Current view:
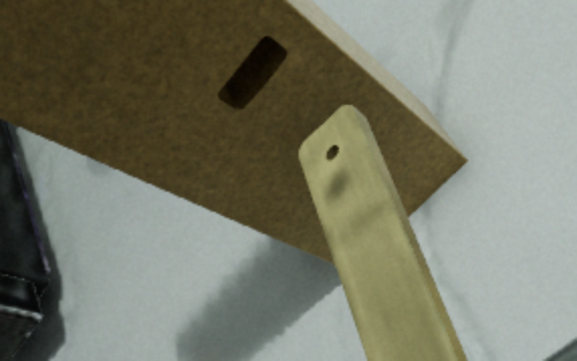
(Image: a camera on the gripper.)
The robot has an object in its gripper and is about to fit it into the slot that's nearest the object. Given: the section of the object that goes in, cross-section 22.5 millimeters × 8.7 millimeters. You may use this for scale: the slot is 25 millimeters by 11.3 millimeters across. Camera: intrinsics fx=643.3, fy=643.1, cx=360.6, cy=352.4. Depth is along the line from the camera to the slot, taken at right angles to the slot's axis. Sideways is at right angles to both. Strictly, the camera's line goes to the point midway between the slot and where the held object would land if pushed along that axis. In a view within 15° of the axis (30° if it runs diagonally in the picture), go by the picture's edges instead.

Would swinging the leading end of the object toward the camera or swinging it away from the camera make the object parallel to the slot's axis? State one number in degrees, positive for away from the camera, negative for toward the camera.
-5.7

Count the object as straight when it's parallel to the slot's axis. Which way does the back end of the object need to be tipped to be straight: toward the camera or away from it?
The back end needs to be tipped away from the camera.

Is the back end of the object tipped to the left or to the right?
left

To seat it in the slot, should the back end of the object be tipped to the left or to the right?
right
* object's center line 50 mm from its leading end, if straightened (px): (404, 246)

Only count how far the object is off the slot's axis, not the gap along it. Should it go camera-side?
Yes.

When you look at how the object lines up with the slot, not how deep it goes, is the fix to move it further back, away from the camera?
No

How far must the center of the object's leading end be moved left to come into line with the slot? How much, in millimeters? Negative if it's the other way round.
11
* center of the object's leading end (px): (329, 129)
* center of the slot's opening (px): (253, 75)
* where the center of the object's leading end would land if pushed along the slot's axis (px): (293, 72)
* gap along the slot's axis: 30 mm
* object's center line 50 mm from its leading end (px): (375, 249)
